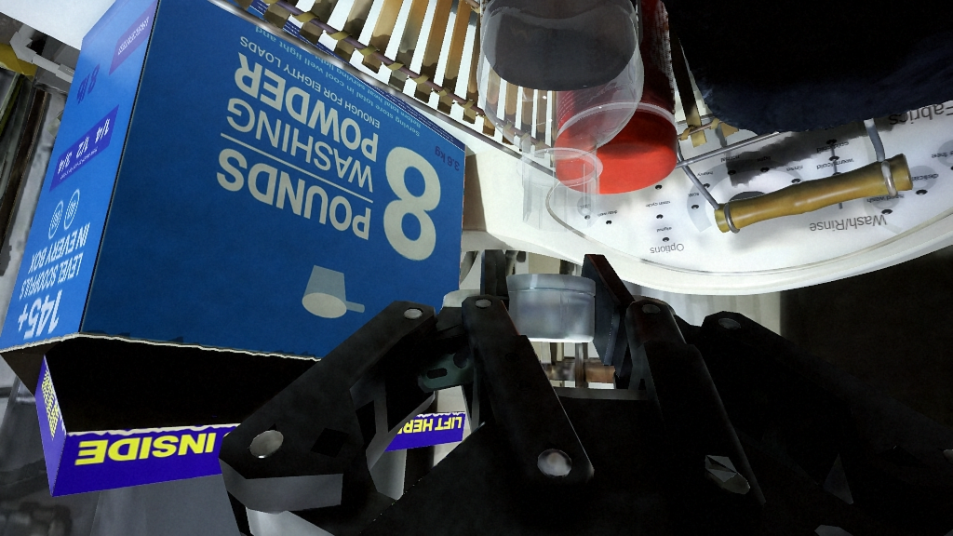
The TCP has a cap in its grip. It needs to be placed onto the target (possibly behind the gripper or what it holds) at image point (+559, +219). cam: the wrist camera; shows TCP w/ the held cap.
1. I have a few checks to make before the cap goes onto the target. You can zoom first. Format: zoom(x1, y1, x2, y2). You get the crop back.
zoom(430, 150, 670, 390)
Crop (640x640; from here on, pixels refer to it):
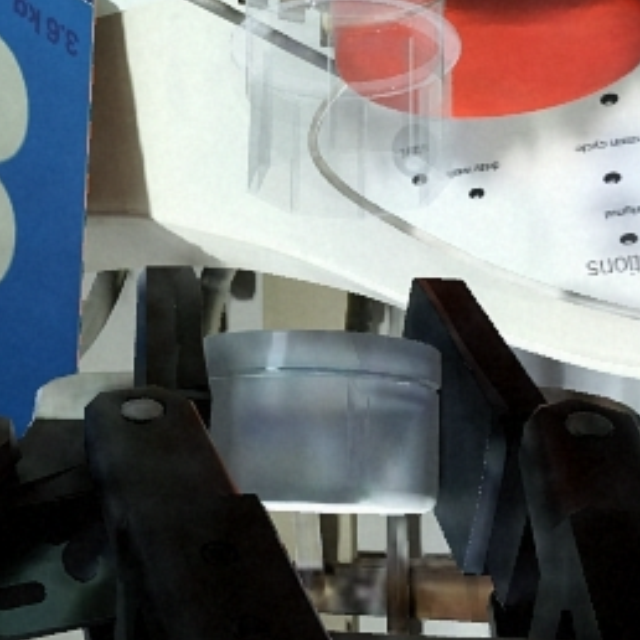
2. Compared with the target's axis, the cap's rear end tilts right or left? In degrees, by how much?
0 deg
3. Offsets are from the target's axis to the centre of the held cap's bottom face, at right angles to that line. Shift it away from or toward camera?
Away
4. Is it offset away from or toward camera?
Toward
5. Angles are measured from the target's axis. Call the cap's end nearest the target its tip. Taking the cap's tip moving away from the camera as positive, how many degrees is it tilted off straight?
-4°
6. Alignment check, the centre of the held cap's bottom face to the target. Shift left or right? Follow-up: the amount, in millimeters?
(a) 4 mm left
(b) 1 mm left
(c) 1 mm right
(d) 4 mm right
d
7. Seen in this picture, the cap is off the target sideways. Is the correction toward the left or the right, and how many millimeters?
Toward the right, 4 mm
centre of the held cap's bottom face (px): [312, 350]
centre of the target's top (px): [346, 186]
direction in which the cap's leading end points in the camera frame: [0.05, -0.98, 0.18]
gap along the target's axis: 23 mm
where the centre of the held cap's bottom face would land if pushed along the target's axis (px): [315, 179]
